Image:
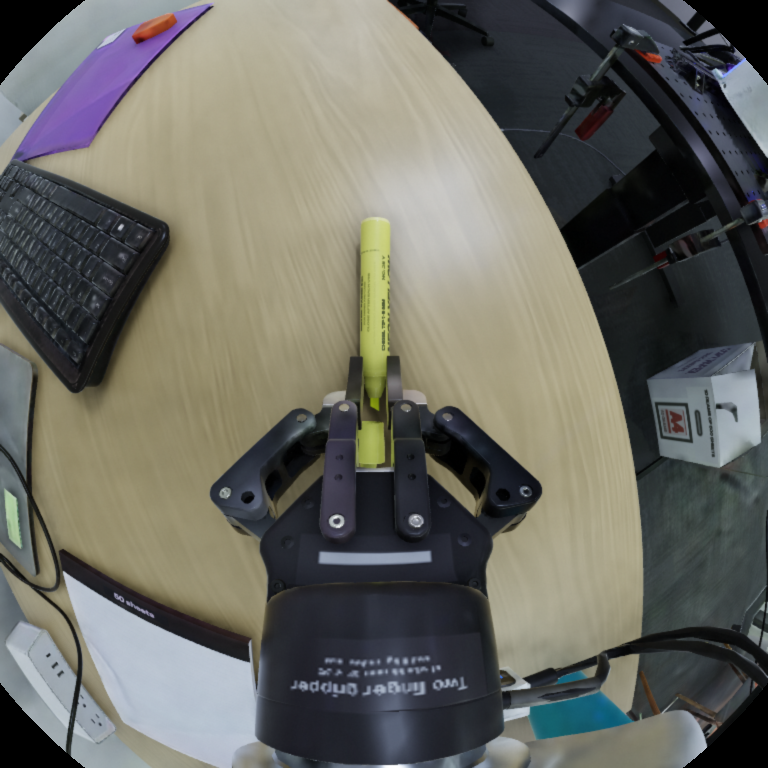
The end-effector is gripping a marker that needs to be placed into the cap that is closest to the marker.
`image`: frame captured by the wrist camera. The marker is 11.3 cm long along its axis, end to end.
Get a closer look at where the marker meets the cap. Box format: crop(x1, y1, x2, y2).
crop(330, 340, 430, 440)
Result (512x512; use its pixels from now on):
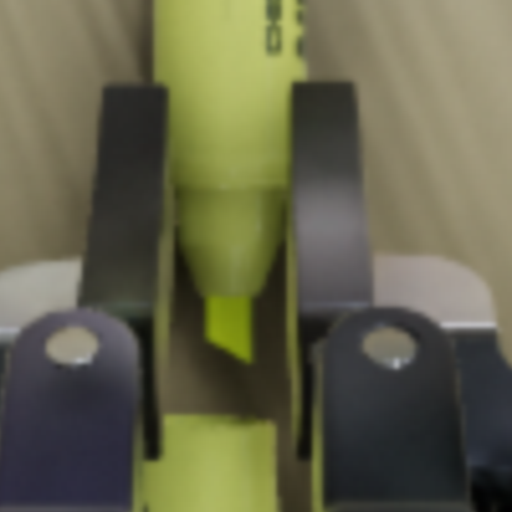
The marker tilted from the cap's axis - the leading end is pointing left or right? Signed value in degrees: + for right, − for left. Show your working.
Leading end at x=238, y=361
30 mm back along its center line: x=238, y=91
If it were straight, that would be at x=253, y=93
The difference has a component of 15.3 px left
At about 8.97 px/mm, that's 15.3 / 8.97 = 1.7 mm
Its tail end leans asin(1.7 / 30) = 3° that way, so its leading end points right
=> 3
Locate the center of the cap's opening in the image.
x=208, y=420
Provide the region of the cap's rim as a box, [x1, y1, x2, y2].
[149, 414, 267, 427]
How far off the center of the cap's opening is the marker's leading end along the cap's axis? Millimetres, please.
6.7 mm
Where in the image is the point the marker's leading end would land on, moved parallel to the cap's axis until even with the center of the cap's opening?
x=234, y=420
